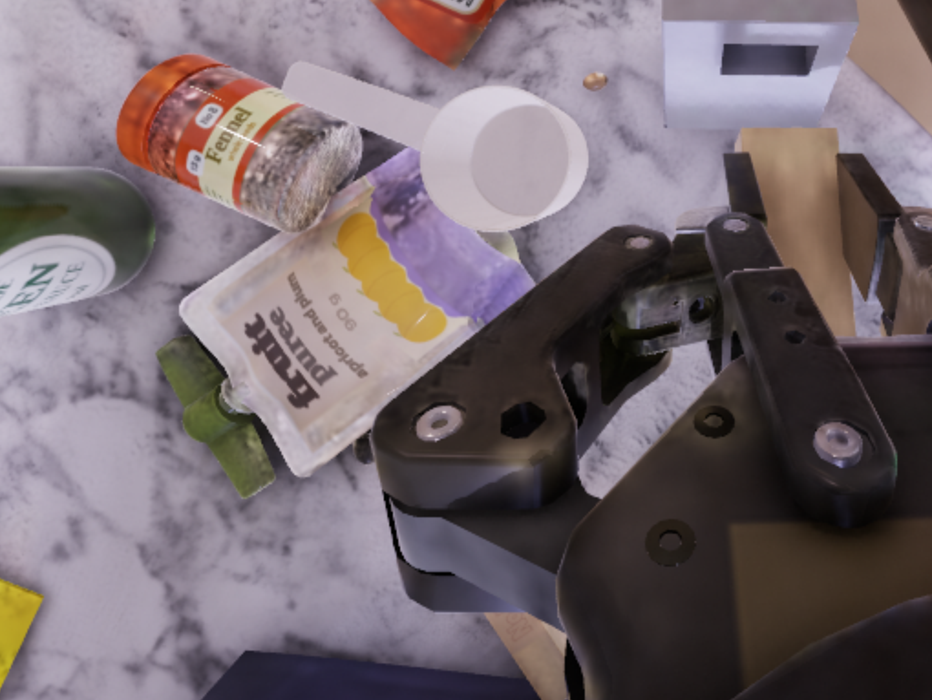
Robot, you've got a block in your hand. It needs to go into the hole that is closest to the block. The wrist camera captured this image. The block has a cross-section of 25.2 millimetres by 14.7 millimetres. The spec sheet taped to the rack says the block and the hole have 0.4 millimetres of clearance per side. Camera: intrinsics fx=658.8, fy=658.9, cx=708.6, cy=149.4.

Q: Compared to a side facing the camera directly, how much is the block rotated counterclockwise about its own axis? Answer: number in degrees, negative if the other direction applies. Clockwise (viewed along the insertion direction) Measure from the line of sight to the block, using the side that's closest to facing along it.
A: -12
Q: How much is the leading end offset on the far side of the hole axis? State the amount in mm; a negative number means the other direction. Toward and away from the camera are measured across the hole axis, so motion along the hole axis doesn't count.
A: +1.6
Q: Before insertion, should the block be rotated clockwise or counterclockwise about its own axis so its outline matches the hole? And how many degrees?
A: Counterclockwise, 2°
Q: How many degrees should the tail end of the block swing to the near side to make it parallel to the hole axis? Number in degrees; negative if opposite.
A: +9
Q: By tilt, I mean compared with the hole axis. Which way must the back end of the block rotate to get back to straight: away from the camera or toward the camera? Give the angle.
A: Toward the camera, 9°
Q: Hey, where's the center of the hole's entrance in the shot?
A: [767, 60]
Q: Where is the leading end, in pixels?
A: [784, 136]
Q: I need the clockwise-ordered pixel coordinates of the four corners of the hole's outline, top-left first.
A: [723, 43], [819, 45], [808, 76], [719, 75]
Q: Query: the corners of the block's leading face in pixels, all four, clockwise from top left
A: [740, 126], [837, 127], [823, 144], [734, 144]
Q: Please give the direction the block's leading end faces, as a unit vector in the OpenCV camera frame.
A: [-0.03, -0.95, 0.30]
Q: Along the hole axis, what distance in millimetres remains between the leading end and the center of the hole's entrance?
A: 23.4 mm
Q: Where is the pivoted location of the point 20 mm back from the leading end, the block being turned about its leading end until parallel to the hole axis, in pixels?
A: [789, 206]
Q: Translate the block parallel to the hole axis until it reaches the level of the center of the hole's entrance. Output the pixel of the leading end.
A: [778, 62]
